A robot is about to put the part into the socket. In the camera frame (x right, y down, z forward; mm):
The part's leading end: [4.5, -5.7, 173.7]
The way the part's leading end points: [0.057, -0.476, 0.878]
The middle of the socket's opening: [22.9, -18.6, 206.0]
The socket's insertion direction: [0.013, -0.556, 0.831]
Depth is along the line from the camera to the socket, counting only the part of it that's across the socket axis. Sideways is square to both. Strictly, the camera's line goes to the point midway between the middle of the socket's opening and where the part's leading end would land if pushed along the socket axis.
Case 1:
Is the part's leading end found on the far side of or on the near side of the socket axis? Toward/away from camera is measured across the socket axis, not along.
near side
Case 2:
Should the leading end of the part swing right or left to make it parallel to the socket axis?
left
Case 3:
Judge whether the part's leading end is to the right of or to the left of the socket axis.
left
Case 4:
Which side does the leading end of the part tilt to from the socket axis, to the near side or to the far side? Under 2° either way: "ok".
far side
